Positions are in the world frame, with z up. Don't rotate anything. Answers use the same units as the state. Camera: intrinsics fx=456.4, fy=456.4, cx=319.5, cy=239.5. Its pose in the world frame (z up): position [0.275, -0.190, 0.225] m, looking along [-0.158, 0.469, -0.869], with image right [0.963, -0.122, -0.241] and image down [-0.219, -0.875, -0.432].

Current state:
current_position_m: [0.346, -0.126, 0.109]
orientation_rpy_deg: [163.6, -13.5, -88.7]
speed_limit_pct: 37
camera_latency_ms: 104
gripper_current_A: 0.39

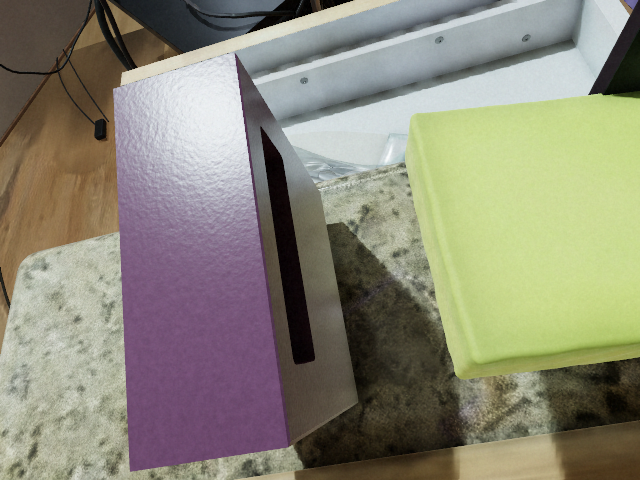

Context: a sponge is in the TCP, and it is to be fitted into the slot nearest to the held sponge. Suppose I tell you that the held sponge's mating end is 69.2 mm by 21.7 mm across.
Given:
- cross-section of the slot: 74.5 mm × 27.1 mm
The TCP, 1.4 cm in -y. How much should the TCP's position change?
[0.000, -0.014, 0.000]
